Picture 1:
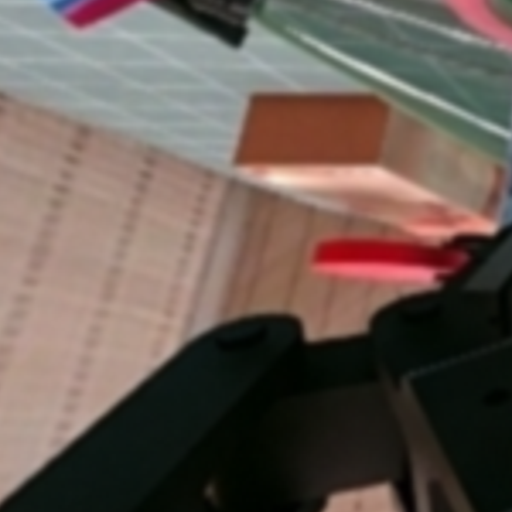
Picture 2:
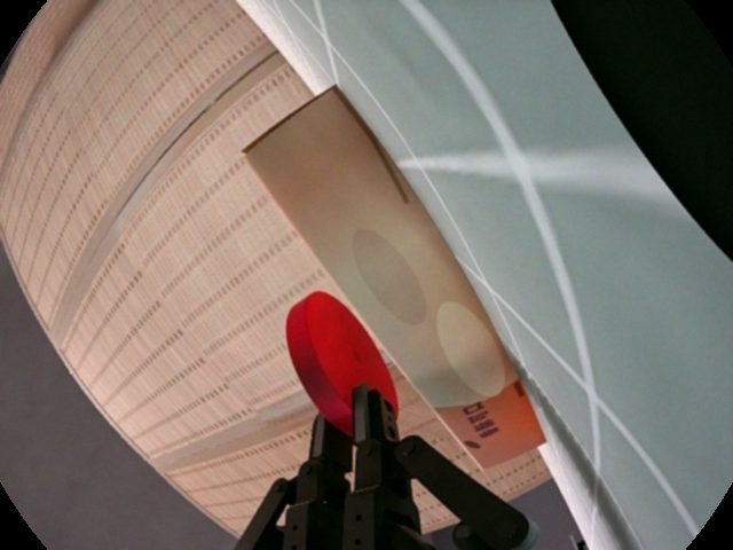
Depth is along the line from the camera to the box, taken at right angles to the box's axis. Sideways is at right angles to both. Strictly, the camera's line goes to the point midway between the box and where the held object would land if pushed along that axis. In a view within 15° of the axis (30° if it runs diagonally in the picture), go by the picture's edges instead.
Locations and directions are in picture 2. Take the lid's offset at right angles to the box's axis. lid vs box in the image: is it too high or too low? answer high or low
low
